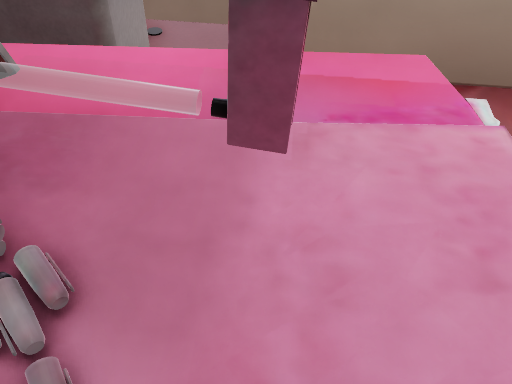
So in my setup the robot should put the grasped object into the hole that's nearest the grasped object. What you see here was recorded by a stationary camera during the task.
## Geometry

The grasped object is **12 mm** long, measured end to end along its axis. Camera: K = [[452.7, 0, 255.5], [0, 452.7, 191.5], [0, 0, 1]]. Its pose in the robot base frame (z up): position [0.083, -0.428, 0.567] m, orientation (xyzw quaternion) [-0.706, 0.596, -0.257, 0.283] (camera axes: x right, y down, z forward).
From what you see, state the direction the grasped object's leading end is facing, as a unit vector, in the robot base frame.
[-0.01, 1.00, 0.02]
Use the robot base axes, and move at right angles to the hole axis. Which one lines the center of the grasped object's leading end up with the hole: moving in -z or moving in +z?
+z
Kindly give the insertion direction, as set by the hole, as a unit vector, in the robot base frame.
[0.00, 1.00, 0.03]
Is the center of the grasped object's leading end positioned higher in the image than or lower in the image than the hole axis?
Lower
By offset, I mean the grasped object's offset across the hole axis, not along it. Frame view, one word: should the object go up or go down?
up
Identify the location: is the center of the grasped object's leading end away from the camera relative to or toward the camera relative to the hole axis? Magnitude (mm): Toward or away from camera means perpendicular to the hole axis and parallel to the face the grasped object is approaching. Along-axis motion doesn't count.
1 mm away
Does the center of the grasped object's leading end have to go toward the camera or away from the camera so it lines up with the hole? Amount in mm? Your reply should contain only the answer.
1 mm toward
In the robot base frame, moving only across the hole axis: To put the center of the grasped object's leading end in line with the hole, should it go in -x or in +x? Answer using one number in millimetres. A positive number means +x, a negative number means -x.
-1
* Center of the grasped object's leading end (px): (212, 107)
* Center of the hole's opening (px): (199, 102)
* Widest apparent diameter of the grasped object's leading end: 19 px
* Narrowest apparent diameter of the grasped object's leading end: 4 px
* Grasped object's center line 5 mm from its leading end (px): (225, 108)
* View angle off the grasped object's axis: 79.1 degrees
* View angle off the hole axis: 77.4 degrees
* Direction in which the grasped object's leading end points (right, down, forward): [-0.99, -0.14, 0.07]
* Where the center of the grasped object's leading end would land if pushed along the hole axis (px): (199, 105)
